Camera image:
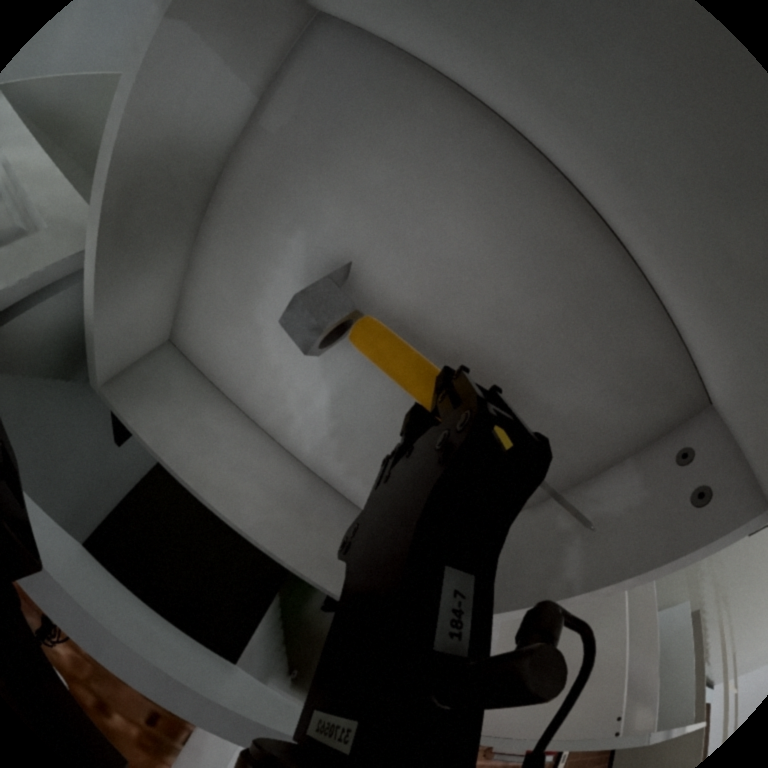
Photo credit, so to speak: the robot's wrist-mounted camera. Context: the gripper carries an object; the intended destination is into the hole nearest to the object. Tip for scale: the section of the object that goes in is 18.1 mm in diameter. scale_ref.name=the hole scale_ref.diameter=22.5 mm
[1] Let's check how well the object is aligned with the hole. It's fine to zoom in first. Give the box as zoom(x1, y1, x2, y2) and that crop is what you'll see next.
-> zoom(270, 250, 460, 440)
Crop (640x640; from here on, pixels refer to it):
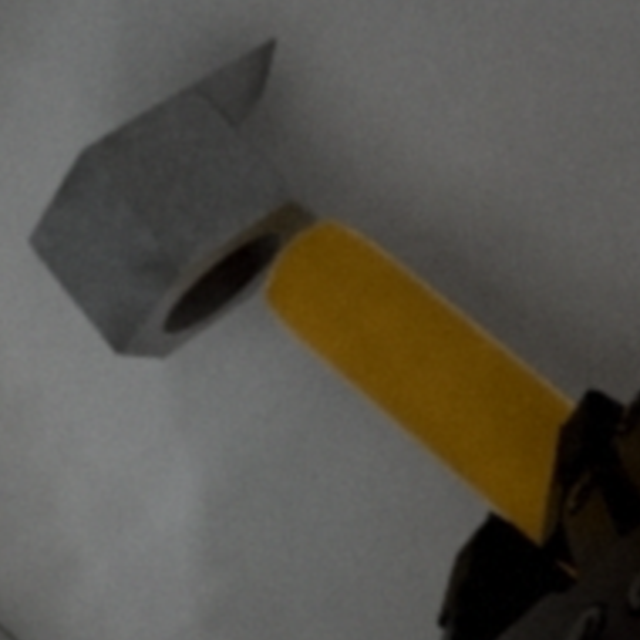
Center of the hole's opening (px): (222,283)
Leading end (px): (291,254)
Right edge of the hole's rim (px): (280,234)
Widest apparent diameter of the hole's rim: 150 px
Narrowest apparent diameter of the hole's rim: 38 px
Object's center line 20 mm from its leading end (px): (393,338)
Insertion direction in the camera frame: [-0.64, -0.76, 0.05]
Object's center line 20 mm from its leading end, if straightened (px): (377,355)
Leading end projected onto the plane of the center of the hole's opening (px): (276,237)

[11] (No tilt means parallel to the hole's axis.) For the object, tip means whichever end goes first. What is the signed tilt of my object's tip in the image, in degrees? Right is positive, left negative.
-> -10°

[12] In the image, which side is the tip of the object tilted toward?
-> Left

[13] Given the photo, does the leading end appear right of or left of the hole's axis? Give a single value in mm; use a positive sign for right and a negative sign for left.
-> 10.6

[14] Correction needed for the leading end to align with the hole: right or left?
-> Left
